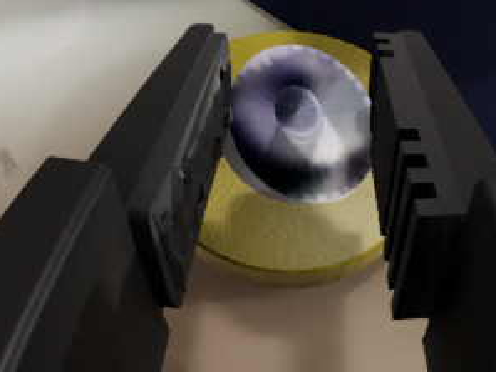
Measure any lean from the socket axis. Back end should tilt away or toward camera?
away

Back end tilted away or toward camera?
toward

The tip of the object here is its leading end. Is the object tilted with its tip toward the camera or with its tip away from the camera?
It's tilted 27° with its tip away from the camera.

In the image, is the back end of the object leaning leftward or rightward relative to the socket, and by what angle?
Leftward, 3°

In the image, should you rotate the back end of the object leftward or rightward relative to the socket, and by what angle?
Rightward, 3°

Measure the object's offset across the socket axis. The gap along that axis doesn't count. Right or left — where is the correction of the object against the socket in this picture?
Left

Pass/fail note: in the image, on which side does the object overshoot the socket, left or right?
Right

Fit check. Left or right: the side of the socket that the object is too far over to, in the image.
Right

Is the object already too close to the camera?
Yes

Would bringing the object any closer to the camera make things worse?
Yes

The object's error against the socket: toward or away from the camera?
Toward
